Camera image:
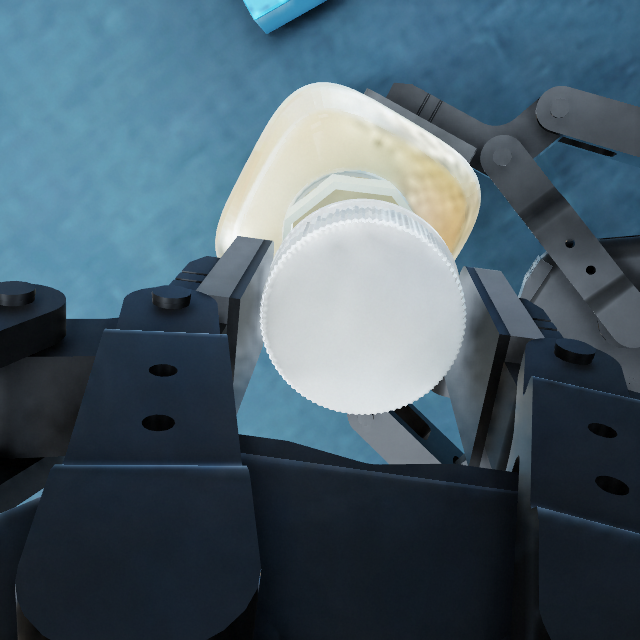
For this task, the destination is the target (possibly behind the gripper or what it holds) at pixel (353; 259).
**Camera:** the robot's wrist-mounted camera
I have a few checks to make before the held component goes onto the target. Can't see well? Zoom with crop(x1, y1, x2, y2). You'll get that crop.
crop(200, 80, 540, 420)
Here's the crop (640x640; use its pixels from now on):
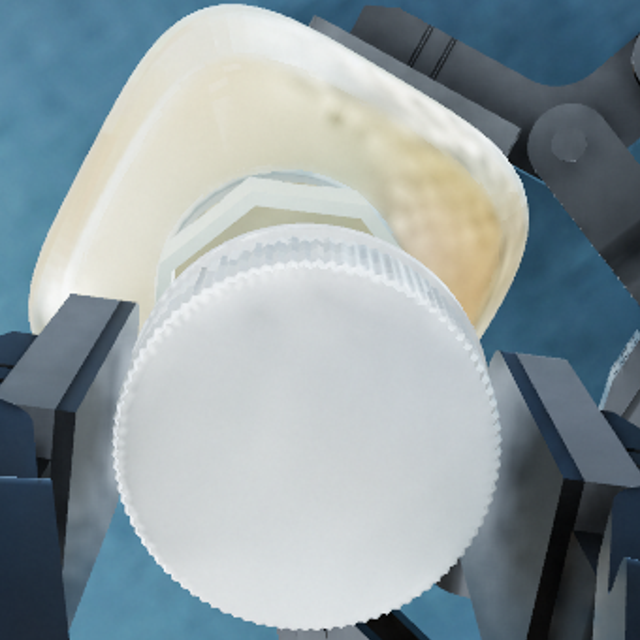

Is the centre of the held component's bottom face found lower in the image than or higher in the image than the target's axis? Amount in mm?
Lower, 5.8 mm

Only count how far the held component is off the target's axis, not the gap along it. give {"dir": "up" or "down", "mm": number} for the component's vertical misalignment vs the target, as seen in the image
{"dir": "down", "mm": 5.8}

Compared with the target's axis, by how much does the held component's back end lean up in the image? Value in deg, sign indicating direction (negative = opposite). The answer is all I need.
-0.1

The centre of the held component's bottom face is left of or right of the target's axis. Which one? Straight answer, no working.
Right

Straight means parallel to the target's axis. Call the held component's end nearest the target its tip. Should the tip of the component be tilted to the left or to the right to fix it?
The tip should be tilted to the left.

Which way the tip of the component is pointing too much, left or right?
It points too much to the right.
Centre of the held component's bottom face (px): (305, 403)
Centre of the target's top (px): (289, 337)
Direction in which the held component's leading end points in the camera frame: [0.06, -0.30, 0.95]
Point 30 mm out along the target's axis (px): (303, 416)

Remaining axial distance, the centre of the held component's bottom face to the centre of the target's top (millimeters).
Can't tell exactly when looking along the axis: probably 0 to 14 mm. A side view would settle it.
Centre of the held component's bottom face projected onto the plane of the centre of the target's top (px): (303, 391)
